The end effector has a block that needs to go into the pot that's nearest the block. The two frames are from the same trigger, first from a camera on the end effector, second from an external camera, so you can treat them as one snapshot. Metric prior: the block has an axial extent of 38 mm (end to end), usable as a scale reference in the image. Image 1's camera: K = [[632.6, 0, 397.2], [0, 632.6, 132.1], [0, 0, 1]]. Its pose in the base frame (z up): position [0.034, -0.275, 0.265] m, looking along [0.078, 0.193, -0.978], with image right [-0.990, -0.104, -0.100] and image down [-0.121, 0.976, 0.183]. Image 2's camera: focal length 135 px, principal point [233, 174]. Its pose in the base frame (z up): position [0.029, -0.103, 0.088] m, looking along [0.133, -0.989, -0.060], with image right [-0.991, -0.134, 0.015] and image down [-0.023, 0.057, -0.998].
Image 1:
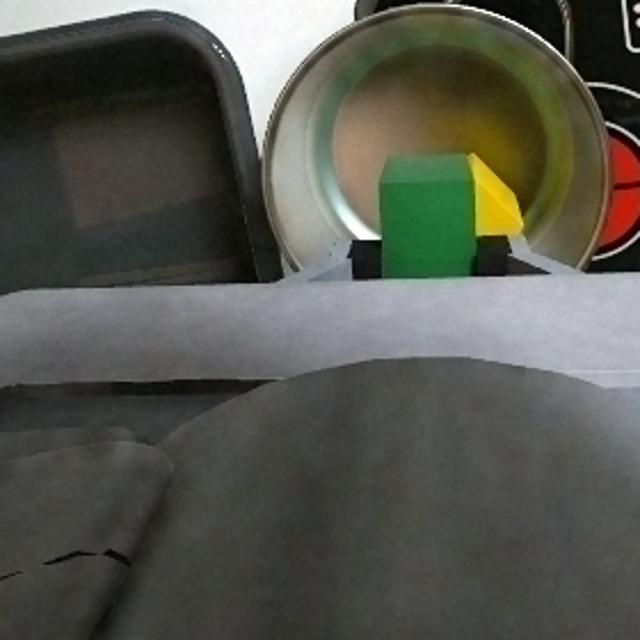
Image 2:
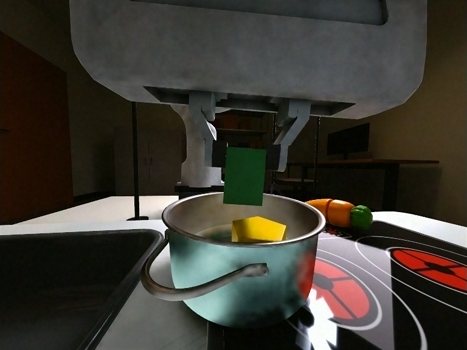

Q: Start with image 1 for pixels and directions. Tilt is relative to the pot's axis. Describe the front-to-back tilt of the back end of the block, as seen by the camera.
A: Leaning toward the camera
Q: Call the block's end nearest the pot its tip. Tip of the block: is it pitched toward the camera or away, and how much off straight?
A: Away, 2°
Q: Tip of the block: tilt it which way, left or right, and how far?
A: 3° to the right
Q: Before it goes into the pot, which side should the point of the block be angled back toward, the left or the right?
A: It should be angled back toward the right.
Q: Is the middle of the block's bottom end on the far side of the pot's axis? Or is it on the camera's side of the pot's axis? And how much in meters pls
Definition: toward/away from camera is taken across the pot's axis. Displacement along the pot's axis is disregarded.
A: Far side, 0.0074 m
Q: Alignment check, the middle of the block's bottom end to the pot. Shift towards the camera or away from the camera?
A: Towards
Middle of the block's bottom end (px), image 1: [428, 209]
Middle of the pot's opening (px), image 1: [432, 183]
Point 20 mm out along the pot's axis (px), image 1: [429, 200]
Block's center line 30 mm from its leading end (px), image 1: [428, 238]
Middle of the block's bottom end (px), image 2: [240, 199]
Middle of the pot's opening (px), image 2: [241, 204]
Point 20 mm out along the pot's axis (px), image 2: [241, 181]
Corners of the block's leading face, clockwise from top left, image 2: [225, 193], [252, 195], [262, 206], [222, 203]
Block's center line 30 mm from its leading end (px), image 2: [243, 161]
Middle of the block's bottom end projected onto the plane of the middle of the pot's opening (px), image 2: [240, 207]
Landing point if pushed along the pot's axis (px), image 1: [429, 204]
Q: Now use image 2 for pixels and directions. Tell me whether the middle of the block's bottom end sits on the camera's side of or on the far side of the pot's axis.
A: Camera's side
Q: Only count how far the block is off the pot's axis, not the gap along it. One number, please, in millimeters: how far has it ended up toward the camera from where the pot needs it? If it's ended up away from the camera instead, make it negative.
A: +7.4 mm
